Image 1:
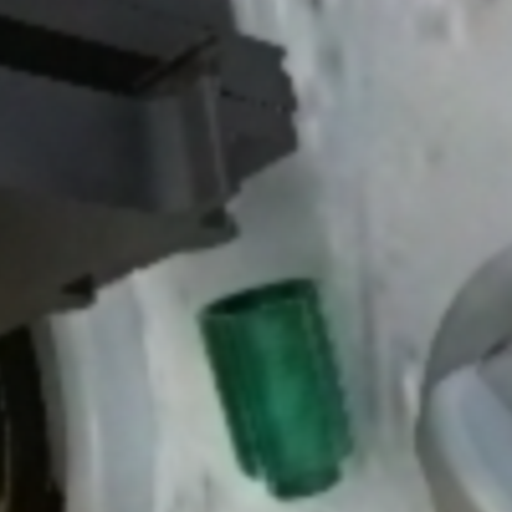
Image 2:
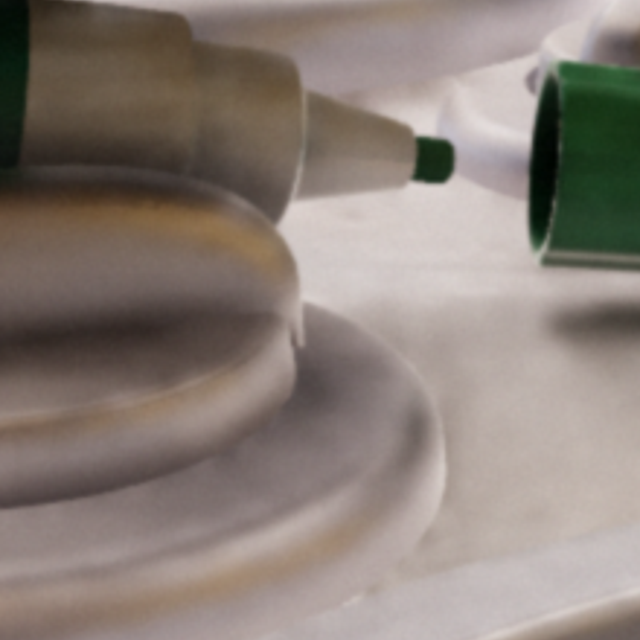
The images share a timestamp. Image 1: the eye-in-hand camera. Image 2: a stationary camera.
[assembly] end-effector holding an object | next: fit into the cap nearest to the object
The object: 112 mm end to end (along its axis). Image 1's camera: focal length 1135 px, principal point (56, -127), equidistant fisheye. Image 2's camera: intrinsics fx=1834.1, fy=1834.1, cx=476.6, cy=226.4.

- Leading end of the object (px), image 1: (229, 241)
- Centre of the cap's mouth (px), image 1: (258, 297)
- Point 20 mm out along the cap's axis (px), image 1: (220, 150)
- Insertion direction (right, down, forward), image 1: [0.24, 0.95, -0.21]
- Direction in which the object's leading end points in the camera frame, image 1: [0.41, 0.84, -0.36]
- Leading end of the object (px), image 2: (449, 162)
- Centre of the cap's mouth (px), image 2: (543, 162)
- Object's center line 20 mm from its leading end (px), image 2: (196, 133)
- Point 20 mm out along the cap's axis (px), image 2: (291, 142)
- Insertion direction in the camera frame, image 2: [0.99, 0.08, 0.12]
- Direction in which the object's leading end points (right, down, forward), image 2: [0.93, 0.09, 0.36]
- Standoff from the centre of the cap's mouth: 7.8 mm
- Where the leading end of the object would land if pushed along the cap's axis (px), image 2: (548, 170)
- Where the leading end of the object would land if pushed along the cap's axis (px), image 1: (243, 297)

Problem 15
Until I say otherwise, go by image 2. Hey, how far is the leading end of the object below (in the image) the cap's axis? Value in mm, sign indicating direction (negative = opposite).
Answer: +0.6

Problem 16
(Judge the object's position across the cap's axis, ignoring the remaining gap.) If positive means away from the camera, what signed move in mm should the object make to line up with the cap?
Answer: +3.1 mm

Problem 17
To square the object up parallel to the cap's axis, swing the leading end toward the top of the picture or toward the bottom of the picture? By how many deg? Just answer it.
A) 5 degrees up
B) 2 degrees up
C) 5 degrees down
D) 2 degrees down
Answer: B

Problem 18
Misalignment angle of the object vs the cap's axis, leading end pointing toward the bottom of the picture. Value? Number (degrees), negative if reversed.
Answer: +2

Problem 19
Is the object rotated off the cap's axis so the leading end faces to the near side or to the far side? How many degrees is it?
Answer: 14 degrees to the far side
